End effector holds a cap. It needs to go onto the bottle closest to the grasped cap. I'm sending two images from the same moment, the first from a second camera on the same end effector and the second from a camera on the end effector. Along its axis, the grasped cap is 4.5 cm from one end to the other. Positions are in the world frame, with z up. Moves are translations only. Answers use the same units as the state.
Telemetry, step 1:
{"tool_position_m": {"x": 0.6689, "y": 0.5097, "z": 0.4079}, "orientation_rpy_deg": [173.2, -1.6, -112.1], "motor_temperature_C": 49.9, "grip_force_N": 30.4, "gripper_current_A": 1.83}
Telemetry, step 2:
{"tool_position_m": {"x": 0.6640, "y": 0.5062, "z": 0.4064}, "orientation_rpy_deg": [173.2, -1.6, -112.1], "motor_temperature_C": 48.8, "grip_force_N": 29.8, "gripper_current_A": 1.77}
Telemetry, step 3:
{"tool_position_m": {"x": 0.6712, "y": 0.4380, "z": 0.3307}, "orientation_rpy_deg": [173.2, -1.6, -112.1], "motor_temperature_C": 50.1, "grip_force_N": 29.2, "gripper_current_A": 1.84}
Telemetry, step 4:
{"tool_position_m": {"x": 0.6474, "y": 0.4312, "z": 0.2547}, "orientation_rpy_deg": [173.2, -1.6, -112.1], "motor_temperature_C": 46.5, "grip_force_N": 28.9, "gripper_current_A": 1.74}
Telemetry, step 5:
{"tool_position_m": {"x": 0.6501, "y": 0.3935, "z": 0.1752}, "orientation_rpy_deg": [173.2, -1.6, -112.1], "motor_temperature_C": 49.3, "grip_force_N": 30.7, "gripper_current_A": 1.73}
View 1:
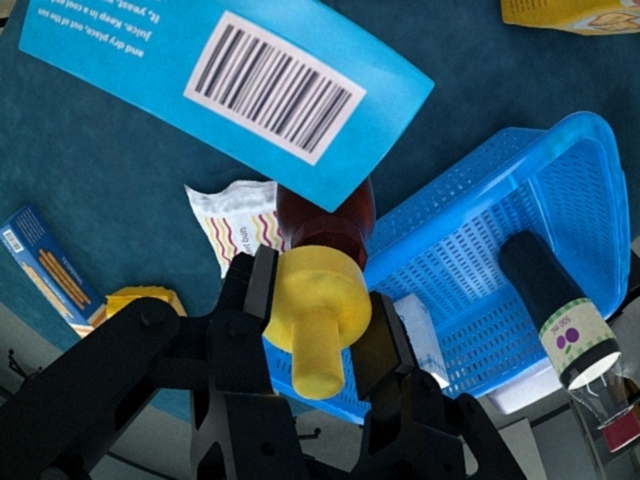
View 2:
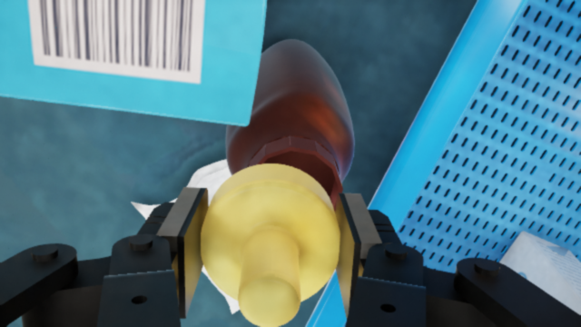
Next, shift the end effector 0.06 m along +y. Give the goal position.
{"x": 0.6501, "y": 0.4535, "z": 0.1752}

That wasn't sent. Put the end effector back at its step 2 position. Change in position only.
{"x": 0.0139, "y": 0.1127, "z": 0.2312}

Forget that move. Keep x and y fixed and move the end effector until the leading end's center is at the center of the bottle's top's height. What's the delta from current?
{"x": 0.0000, "y": 0.0000, "z": -0.0218}
